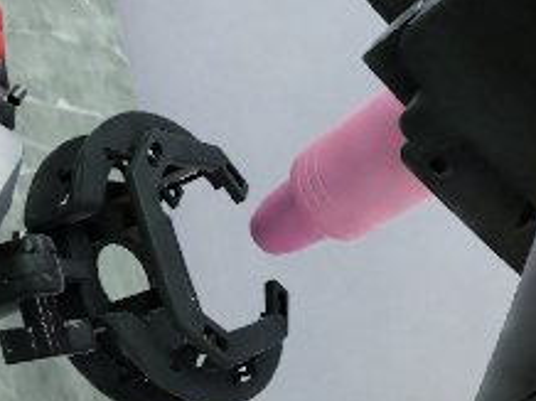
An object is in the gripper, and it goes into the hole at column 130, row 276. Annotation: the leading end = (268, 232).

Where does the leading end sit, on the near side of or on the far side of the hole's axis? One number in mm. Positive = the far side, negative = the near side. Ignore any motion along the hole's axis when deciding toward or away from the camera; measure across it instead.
8.6
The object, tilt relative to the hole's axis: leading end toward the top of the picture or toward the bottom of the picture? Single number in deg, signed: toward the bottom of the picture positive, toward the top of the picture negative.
6.4
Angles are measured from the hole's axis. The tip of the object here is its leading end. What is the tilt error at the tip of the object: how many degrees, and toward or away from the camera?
20.6° away from the camera
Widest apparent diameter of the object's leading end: 50 px
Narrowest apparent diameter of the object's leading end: 36 px
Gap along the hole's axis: 57.4 mm
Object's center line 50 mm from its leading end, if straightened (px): (397, 180)
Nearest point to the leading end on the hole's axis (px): (253, 231)
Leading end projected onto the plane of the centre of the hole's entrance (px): (147, 277)
